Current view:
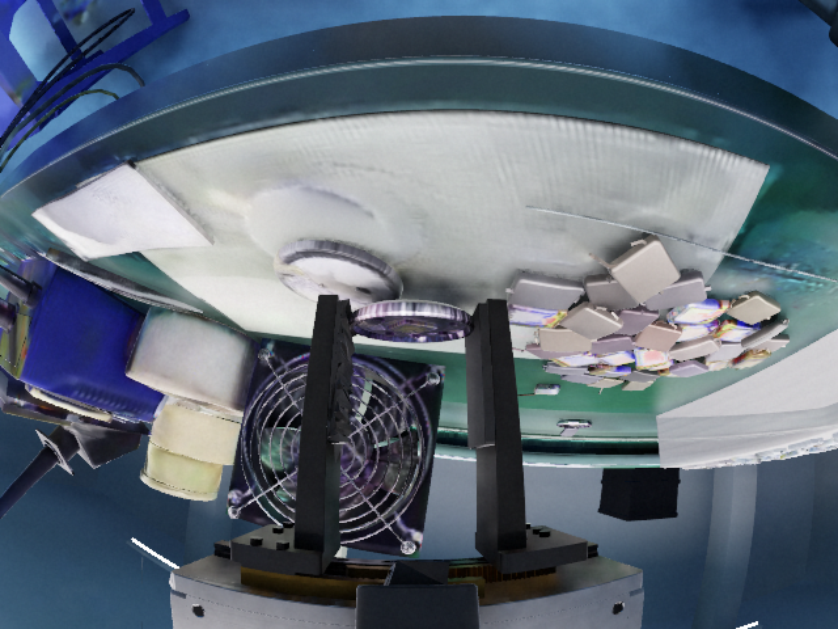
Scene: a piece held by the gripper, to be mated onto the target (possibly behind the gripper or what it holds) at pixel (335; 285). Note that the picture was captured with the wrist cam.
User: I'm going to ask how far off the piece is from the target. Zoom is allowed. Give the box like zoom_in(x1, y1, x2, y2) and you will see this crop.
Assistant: zoom_in(170, 0, 640, 470)
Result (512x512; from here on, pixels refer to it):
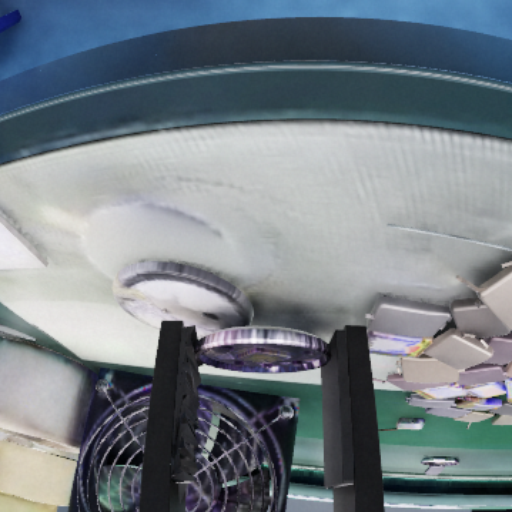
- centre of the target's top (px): (179, 311)
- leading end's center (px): (263, 341)
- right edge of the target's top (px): (250, 326)
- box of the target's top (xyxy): [111, 271, 251, 340]
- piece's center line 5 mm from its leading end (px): (262, 356)
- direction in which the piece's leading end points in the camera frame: [0.02, -0.96, 0.26]
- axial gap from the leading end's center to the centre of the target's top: 7.6 mm
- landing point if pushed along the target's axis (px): (266, 320)

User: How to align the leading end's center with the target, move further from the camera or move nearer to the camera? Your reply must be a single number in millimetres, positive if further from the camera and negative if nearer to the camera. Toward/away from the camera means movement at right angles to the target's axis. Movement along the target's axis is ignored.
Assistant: +7.4

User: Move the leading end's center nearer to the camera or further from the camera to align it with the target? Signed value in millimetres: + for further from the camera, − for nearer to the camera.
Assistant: +7.4

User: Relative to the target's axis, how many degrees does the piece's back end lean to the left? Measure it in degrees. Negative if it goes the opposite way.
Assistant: -8

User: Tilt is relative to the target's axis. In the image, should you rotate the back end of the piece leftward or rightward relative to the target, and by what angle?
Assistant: Leftward, 8°

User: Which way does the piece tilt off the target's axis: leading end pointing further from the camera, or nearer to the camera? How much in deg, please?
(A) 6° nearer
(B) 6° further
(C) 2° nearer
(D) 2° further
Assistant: A

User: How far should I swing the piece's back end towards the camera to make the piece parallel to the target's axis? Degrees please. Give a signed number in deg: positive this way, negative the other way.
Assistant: +6
